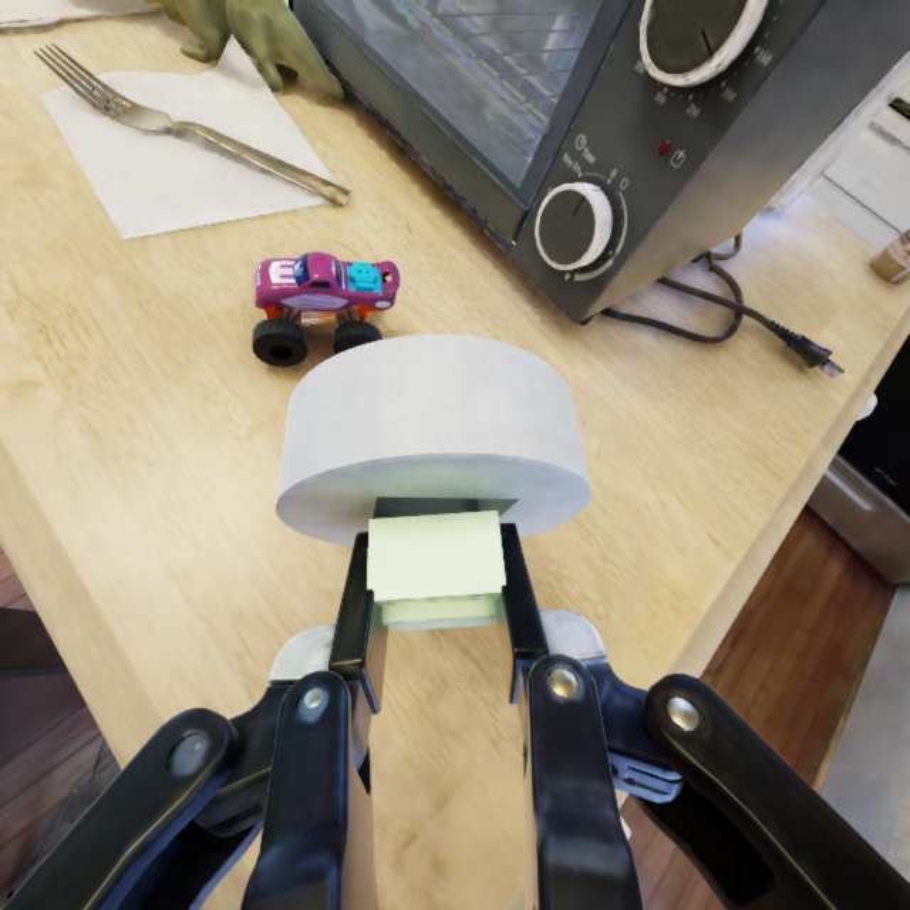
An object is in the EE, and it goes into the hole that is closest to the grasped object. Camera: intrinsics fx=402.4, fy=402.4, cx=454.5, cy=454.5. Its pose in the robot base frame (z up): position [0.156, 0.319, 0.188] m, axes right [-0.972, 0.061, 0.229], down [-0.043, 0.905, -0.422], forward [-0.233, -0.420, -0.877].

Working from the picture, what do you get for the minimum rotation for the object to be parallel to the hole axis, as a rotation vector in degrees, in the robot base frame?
[-2, 0, 0]
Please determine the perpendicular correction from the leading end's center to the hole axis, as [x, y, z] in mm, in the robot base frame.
[-0.8, 0.0, -3.0]
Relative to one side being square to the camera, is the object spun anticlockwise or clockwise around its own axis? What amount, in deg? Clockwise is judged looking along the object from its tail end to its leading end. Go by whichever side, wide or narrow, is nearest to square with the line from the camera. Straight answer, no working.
anticlockwise, 3 degrees
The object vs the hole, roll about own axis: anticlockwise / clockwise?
anticlockwise
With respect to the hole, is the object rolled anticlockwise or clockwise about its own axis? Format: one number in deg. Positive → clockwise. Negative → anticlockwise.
-14
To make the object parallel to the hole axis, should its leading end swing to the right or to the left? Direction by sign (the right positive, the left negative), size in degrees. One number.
0
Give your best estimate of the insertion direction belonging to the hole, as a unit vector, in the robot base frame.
[0.00, -1.00, 0.00]
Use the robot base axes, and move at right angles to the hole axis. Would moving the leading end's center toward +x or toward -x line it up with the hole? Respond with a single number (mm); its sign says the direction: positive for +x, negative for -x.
-1
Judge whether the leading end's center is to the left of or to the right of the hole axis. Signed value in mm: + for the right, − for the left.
0
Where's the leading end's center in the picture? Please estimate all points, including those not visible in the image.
(437, 532)
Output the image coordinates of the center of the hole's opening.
(437, 518)
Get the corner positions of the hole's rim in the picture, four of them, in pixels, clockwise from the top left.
(376, 496), (520, 499), (480, 534), (370, 534)
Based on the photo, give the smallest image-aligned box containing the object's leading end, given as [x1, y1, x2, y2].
[368, 510, 498, 549]
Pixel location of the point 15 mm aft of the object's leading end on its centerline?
(440, 588)
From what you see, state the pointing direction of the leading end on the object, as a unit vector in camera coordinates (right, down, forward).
[-0.06, -0.89, 0.45]
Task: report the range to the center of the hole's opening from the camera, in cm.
11.9 cm
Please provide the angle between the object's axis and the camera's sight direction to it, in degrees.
74 degrees
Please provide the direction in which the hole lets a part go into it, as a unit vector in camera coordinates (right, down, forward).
[-0.06, -0.91, 0.42]
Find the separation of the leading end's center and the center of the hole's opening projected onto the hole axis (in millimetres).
5 mm
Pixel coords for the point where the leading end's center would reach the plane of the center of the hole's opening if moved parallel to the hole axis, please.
(436, 515)
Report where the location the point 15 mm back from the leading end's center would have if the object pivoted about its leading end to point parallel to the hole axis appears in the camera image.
(440, 588)
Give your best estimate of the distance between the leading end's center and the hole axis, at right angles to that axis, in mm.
3 mm
